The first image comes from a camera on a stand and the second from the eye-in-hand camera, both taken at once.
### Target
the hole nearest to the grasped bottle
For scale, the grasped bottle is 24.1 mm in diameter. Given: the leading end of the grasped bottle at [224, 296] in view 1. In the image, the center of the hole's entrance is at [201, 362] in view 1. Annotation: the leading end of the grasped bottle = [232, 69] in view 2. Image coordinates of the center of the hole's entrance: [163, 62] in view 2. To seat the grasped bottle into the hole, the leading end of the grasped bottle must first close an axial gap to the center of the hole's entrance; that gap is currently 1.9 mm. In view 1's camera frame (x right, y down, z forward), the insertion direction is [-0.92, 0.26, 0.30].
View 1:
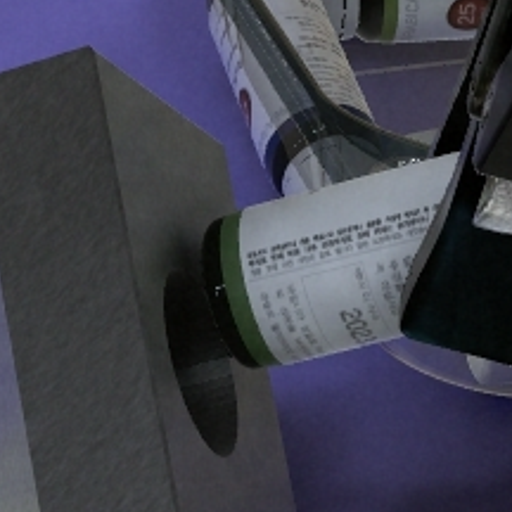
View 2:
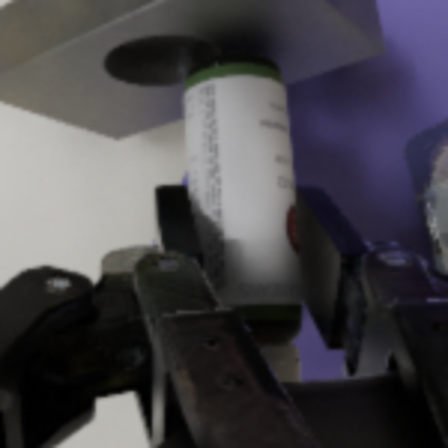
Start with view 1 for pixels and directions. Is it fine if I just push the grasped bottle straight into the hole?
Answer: Not yet. Shift the grasped bottle 8.3 mm down in the image and 14.4 mm towards the camera. Then slide it straight in.
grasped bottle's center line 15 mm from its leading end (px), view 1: [319, 272]
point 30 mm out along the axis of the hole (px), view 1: [398, 309]
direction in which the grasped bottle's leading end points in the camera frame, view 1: [-0.92, 0.24, 0.31]
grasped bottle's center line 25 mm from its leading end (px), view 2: [240, 169]
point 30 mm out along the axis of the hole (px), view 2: [170, 184]
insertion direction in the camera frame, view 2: [-0.04, -0.95, 0.32]
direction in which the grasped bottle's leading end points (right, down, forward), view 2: [-0.02, -0.95, 0.31]
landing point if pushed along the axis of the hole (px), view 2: [231, 61]
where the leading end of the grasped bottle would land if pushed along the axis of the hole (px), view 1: [213, 299]
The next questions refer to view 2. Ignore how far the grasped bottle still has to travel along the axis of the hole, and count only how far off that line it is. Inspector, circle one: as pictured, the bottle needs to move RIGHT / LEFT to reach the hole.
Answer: Left
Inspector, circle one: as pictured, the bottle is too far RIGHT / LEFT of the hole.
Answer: Right
